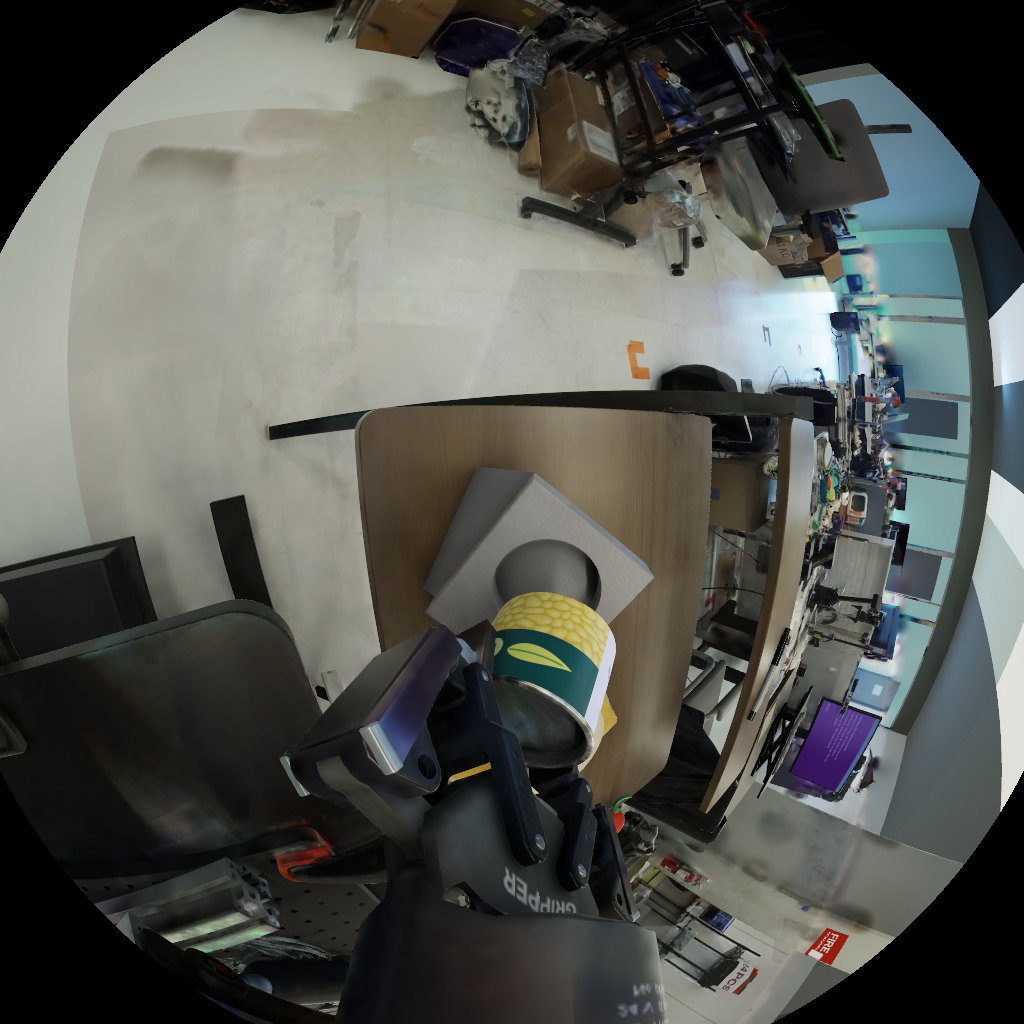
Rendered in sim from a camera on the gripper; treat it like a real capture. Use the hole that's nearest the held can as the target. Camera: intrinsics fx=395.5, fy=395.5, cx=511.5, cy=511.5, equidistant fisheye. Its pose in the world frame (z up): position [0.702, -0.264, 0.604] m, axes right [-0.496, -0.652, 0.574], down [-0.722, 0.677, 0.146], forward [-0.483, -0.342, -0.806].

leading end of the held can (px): (554, 641)
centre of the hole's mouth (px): (546, 591)
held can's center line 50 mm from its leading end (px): (519, 718)
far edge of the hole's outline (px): (546, 637)
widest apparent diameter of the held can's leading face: 124 px
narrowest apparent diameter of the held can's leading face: 86 px
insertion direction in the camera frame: [0.09, -0.25, 0.96]
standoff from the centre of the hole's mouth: 37.2 mm
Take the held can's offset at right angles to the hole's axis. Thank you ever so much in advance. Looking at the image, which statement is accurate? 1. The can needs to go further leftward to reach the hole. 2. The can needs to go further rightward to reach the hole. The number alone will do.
1
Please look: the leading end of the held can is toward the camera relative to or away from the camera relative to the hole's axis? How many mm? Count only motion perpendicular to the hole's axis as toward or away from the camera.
away, 10.4 mm
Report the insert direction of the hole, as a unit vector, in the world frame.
[-0.33, -0.56, -0.76]
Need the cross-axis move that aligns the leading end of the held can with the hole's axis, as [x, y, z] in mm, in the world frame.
[10.6, -3.0, -2.4]
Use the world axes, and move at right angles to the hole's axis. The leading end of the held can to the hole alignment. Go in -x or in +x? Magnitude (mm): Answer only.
+x, 10.6 mm
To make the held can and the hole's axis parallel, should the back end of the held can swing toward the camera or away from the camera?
toward
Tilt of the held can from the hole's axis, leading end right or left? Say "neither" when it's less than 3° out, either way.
right
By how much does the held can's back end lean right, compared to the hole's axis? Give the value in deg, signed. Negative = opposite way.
-16.4
